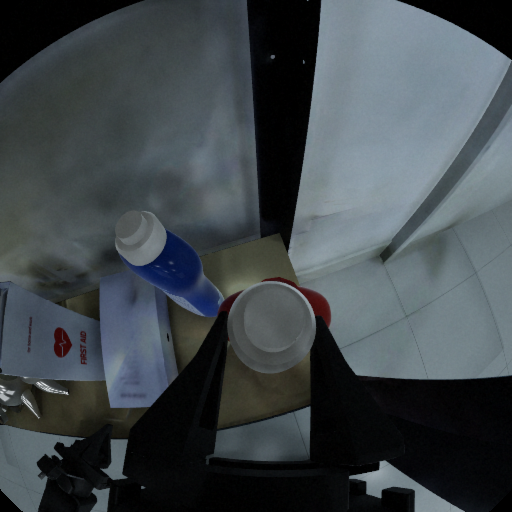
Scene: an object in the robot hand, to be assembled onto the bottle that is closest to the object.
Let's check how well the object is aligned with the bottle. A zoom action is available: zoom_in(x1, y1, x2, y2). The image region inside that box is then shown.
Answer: zoom_in(190, 240, 400, 450)
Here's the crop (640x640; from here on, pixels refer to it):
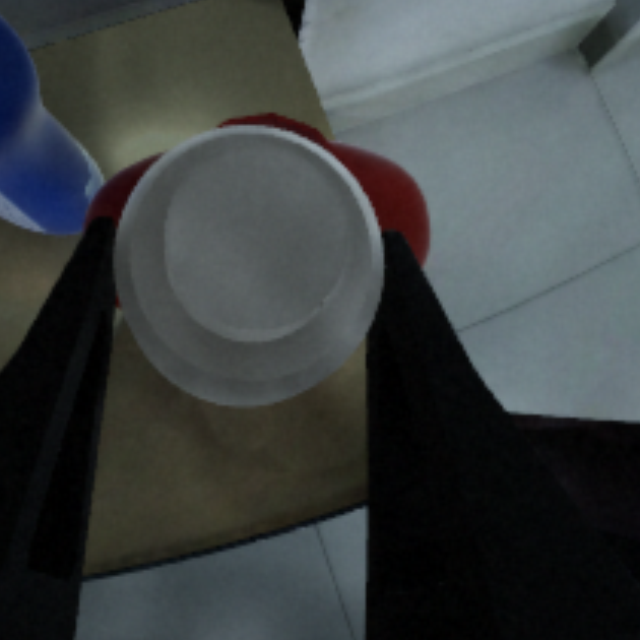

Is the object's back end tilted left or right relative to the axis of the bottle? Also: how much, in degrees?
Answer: right, 1.9 degrees

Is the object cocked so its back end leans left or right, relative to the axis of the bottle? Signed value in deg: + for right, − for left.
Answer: +1.9

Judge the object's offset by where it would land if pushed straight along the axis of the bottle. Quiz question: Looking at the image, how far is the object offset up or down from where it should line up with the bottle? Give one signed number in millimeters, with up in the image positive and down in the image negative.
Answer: -20.6 mm

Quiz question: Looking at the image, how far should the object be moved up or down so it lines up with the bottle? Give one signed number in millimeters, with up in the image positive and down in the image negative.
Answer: +20.6 mm

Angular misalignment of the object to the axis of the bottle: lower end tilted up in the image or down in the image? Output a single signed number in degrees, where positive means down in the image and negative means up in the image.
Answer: +4.3

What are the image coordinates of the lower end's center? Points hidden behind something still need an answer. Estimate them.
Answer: (244, 279)

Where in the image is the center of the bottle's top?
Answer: (264, 198)

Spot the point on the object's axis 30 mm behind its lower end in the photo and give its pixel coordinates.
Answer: (254, 239)

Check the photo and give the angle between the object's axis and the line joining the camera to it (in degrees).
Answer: 11.2 degrees

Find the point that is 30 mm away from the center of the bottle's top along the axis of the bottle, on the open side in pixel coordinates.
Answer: (271, 162)

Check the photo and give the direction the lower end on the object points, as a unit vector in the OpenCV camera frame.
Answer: [0.01, 0.49, 0.87]

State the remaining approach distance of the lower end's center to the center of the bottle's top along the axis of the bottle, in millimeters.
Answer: Can't tell exactly when looking along the axis: about 17 to 35 mm. A look from the side would help.

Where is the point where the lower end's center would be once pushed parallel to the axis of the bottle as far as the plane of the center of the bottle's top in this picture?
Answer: (242, 291)

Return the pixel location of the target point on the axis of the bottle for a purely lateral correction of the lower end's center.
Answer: (269, 170)

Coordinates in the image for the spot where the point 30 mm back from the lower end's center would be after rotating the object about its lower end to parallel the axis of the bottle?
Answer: (247, 255)
